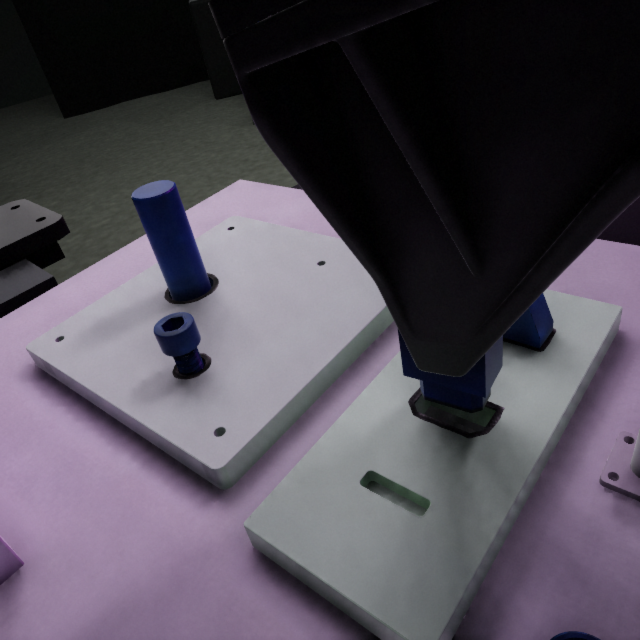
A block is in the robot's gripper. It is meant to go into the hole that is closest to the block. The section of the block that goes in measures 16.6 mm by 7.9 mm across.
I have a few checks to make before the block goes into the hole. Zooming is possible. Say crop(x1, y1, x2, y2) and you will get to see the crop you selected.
crop(410, 340, 550, 480)
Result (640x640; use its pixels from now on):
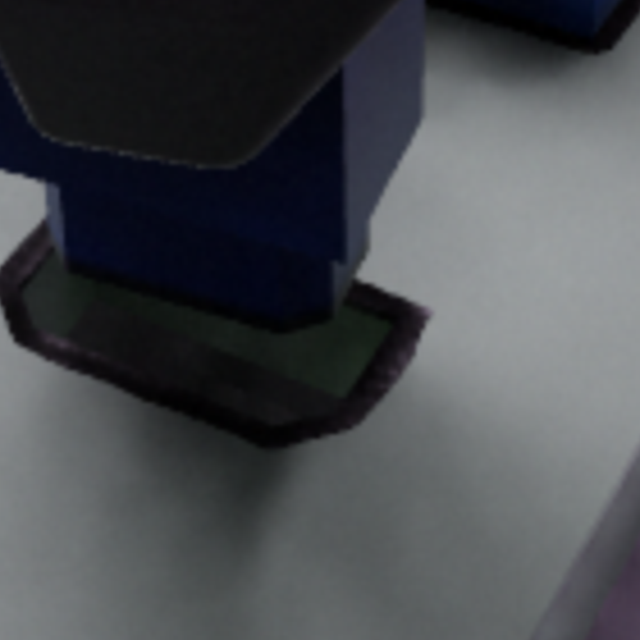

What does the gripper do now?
Twist the block 6 degrees clockwise, as seen from its back end. Then guide it straight in.

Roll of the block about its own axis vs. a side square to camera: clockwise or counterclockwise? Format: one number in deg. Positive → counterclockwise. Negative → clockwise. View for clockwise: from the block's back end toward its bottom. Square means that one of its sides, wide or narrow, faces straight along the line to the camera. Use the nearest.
-24
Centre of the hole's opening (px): [194, 314]
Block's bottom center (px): [199, 256]
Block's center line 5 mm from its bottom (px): [195, 190]
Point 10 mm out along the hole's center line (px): [189, 188]
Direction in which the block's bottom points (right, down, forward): [0.18, 0.80, 0.57]
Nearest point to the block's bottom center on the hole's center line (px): [192, 262]
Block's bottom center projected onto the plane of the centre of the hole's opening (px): [201, 309]
